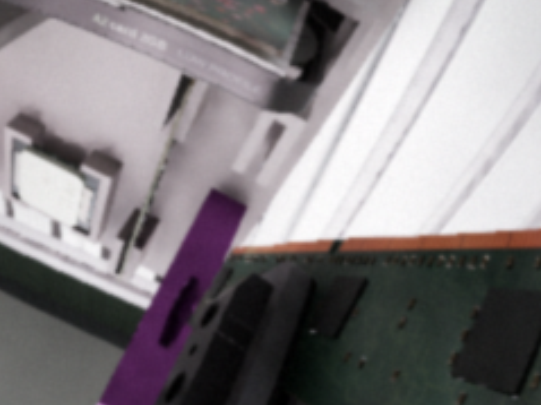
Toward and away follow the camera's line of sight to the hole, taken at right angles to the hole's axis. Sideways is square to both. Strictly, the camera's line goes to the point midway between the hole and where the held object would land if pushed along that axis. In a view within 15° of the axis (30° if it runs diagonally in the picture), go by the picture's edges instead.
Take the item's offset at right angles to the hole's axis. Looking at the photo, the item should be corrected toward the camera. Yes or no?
No
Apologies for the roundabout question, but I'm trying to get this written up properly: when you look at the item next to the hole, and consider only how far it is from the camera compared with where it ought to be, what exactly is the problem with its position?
It's too close to the camera
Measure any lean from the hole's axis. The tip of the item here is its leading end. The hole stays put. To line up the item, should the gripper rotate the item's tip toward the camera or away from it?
Rotate the tip 30.7° toward the camera.
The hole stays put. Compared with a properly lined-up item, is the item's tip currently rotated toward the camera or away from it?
The tip is rotated 30.7° away from the camera.
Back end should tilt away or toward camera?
away
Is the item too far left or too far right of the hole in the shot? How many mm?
Right, 4.3 mm
